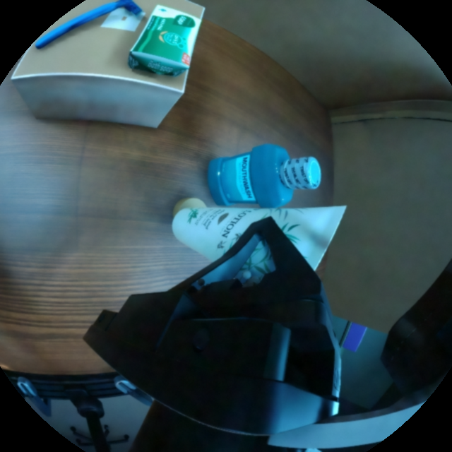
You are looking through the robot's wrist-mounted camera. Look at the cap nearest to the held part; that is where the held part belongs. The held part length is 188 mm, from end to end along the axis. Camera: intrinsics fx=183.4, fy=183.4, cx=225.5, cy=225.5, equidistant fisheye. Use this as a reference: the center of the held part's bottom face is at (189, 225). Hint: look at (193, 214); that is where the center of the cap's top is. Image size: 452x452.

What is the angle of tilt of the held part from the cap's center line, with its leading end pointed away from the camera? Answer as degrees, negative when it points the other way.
4

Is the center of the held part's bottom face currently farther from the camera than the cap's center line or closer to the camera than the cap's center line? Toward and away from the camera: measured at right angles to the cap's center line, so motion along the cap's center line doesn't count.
Closer

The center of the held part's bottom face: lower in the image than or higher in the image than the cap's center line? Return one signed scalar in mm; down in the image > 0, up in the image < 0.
16.3

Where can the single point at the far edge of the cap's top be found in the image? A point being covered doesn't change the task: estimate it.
(208, 217)

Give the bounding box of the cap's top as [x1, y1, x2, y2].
[178, 197, 208, 231]

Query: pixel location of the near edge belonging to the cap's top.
(178, 211)

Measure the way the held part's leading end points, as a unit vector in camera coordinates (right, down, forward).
[-0.54, -0.08, 0.84]

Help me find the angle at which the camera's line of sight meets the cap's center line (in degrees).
27°

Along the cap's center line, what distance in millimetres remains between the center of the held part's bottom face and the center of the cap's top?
Unclear from this far: probably 3 to 29 mm. A closer look would help.

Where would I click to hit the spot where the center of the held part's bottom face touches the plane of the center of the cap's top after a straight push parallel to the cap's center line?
(186, 225)
